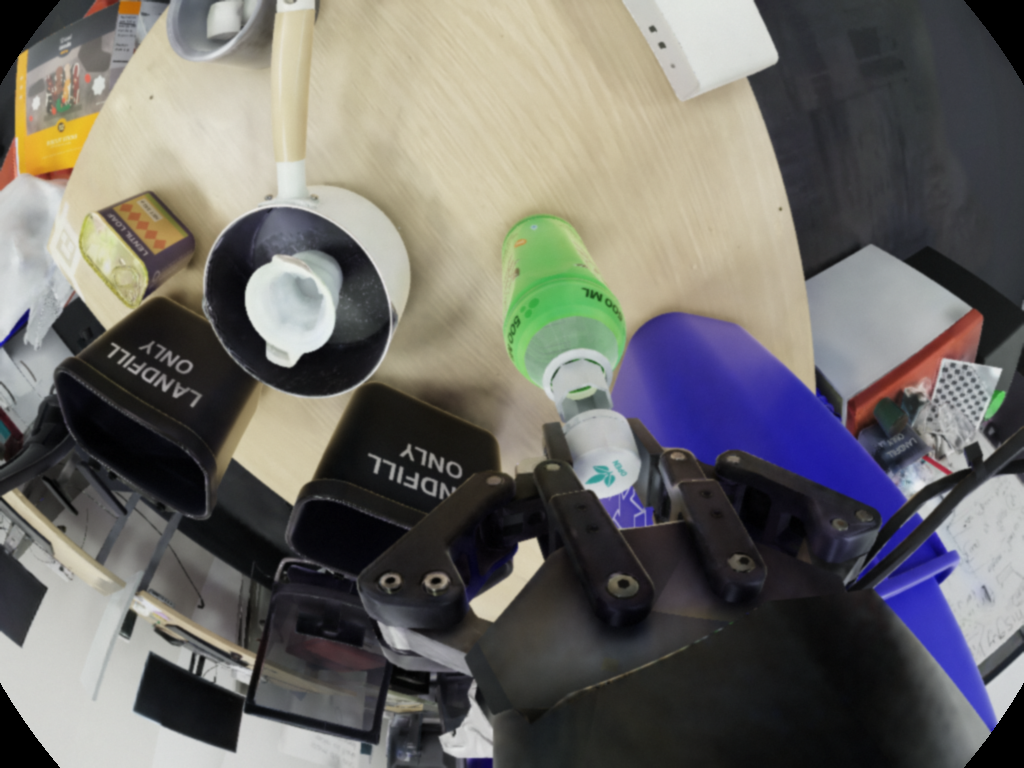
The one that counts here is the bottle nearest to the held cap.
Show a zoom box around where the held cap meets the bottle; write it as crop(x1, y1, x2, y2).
crop(530, 340, 680, 490)
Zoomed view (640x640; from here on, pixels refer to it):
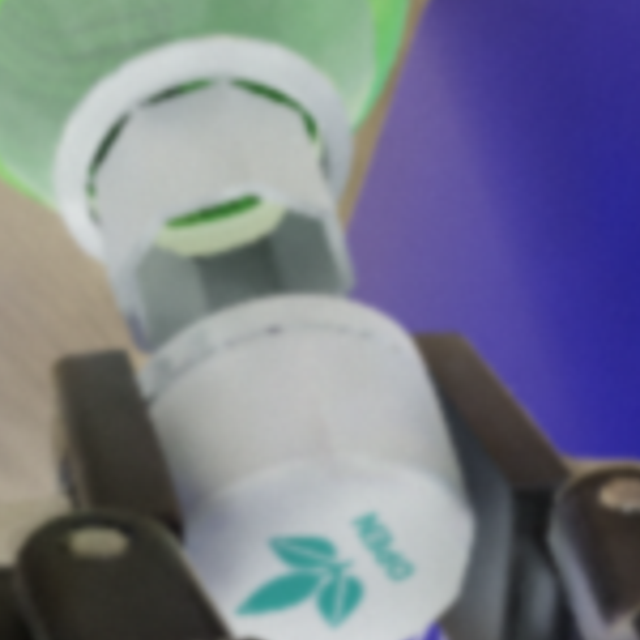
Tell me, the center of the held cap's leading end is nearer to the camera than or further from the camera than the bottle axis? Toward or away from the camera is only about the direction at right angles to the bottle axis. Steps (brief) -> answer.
Leading end at (273, 412), bottle at (235, 284)
Gap along the axis ≈ 12.1 mm
Pushed straight on, it lands at (251, 327)
Its miss has a component of 46.2 px further from the camera
Scale that way ≈ 7.55 px/mm
Offset = 46.2 / 7.55 = 6.1 mm
Final answer: Further
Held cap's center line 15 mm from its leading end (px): (303, 529)
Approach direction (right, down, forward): [-0.03, -0.60, 0.80]
